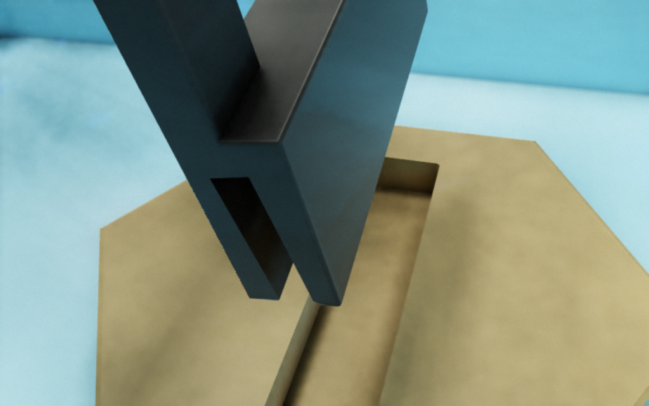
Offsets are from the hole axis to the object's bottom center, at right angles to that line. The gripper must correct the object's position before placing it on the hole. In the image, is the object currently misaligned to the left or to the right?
To the left
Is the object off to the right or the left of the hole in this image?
The left
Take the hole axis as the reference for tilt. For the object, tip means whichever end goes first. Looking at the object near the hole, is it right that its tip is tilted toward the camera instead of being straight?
No
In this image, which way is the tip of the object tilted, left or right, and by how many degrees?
Right, 10 degrees
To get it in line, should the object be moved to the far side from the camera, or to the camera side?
To the camera side, 2.0 mm.
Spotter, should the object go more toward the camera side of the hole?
Yes
